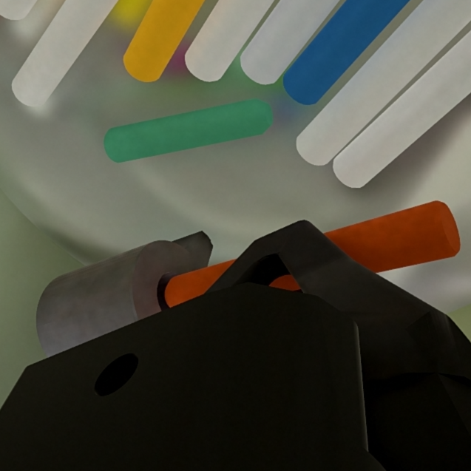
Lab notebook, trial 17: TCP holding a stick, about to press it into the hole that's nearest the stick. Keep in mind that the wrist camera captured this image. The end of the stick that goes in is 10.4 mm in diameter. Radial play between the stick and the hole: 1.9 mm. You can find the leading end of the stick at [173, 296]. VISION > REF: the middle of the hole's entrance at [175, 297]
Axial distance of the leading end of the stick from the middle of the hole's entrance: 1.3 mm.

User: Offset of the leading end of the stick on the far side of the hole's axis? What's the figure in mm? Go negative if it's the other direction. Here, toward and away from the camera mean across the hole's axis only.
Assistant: -2.2

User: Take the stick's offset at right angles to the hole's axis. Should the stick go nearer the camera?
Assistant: No

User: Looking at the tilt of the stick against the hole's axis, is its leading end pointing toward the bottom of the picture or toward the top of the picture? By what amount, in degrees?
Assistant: 1° up
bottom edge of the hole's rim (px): [182, 323]
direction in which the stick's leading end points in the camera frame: [-0.74, 0.27, 0.61]
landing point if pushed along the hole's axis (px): [169, 297]
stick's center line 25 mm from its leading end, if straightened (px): [249, 275]
